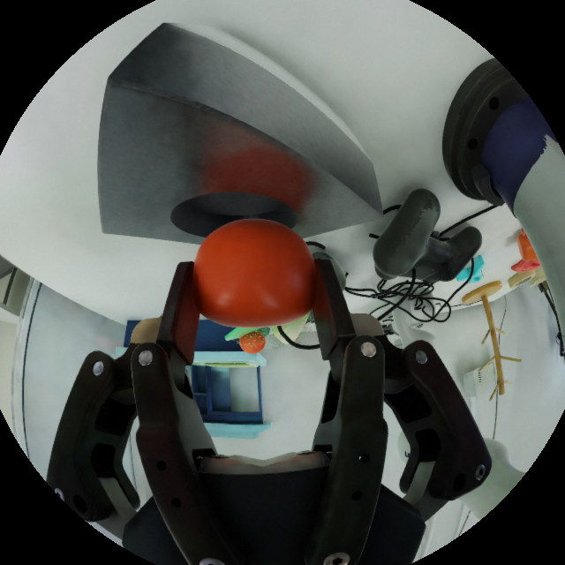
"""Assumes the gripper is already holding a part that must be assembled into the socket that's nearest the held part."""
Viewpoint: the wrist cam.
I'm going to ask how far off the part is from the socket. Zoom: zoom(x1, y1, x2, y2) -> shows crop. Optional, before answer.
zoom(60, 80, 380, 400)
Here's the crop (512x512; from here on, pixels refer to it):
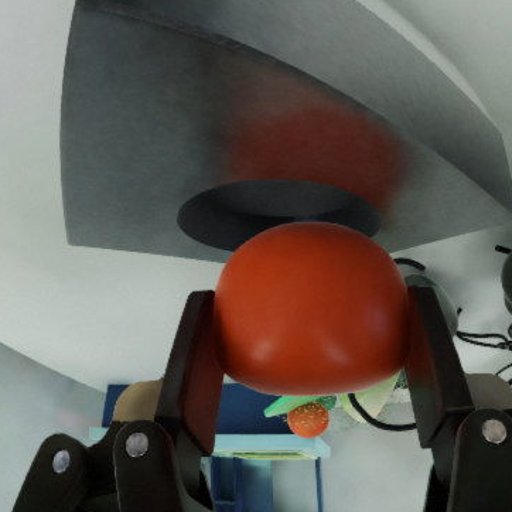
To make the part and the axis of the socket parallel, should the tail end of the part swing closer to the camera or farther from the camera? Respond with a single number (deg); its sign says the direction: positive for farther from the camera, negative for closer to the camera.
-1
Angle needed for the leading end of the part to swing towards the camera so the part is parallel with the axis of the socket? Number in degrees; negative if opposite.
-1
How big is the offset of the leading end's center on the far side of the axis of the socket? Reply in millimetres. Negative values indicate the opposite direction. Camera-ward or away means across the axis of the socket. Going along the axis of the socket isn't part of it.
+7.9
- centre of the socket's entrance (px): (279, 227)
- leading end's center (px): (310, 239)
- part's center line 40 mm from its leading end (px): (312, 375)
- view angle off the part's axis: 72 degrees
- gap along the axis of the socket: 0.7 mm
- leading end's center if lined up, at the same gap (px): (279, 230)
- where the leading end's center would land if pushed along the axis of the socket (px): (310, 237)
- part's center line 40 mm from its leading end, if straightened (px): (311, 376)
